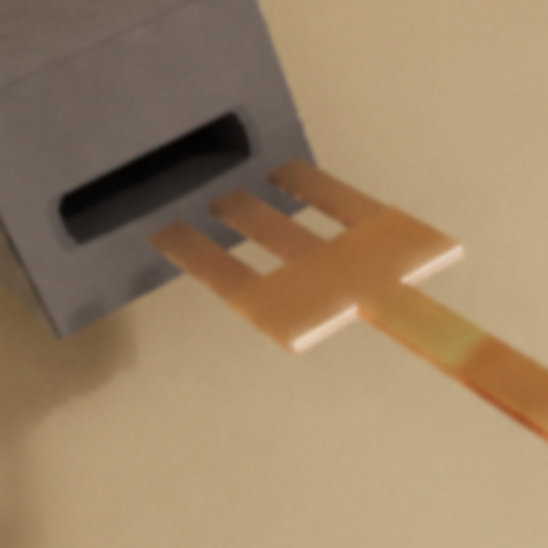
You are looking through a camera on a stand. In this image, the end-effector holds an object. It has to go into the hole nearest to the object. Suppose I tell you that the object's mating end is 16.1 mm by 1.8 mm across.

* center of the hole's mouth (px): (157, 178)
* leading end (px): (224, 199)
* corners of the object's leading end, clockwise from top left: (144, 234), (295, 154), (299, 166), (150, 246)
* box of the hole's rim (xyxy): [59, 112, 249, 244]
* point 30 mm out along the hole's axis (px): (304, 273)
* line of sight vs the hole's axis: 26.2 deg
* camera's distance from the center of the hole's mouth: 14.6 cm
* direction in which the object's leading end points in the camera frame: [-0.58, -0.36, 0.73]

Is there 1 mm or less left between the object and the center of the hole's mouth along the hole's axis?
no
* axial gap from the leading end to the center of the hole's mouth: 13.1 mm
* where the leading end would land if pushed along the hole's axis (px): (165, 163)
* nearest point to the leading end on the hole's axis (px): (215, 216)

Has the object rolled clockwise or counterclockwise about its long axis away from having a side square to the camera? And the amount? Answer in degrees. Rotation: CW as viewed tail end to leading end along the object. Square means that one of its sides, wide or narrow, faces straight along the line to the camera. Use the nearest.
clockwise, 34.4 deg

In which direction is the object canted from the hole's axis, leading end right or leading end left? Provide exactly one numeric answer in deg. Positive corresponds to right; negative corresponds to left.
-0.9

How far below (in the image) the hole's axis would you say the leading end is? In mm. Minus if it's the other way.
-1.3

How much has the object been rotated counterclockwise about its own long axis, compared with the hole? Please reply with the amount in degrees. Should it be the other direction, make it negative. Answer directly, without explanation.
+0.1
